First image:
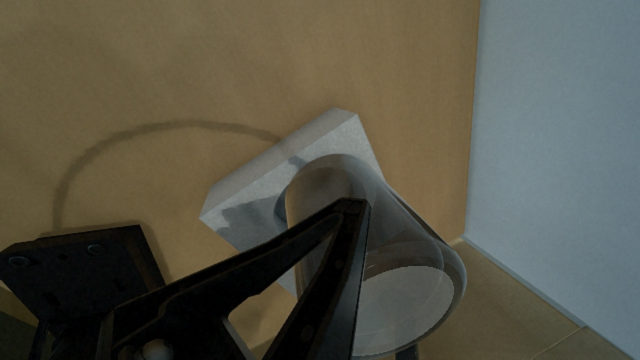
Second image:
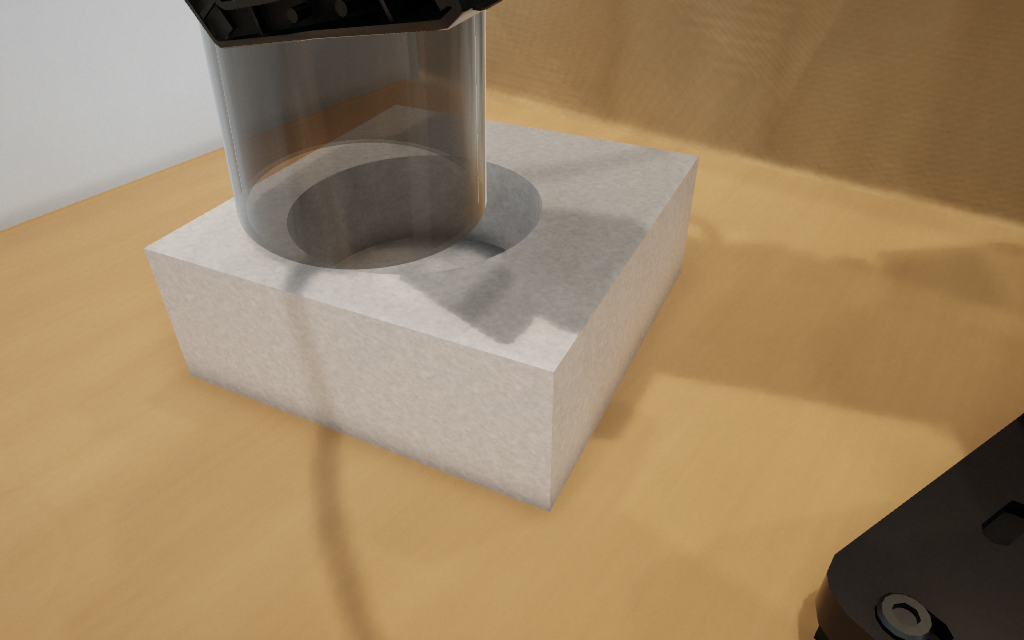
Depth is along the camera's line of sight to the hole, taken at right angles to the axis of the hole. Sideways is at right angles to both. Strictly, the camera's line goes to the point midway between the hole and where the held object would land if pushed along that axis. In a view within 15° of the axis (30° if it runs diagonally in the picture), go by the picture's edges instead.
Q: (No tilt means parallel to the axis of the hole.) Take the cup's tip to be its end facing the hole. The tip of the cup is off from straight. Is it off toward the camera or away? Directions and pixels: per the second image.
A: away
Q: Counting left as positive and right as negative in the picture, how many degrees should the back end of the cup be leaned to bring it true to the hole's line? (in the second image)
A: 2.6°
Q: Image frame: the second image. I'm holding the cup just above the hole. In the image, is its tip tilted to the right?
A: No
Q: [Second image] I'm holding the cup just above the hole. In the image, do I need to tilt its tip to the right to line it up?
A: Yes
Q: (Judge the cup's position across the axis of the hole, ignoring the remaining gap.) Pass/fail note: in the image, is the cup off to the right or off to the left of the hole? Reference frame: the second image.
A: Off to the left
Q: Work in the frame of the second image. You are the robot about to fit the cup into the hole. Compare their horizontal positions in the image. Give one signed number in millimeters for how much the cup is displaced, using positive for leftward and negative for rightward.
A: +15 mm
